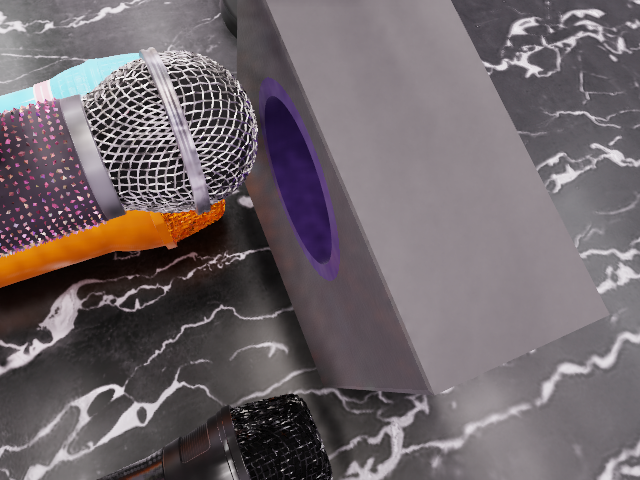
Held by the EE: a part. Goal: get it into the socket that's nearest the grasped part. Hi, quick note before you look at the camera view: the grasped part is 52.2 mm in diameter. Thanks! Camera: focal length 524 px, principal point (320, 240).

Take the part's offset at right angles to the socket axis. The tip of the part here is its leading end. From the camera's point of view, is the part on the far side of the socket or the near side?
The far side

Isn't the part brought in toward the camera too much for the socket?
No

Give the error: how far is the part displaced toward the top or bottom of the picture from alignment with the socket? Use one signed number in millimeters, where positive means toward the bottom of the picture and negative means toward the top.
-25 mm

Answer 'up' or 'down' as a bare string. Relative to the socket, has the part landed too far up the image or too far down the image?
up

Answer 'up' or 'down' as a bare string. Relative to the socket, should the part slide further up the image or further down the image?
down
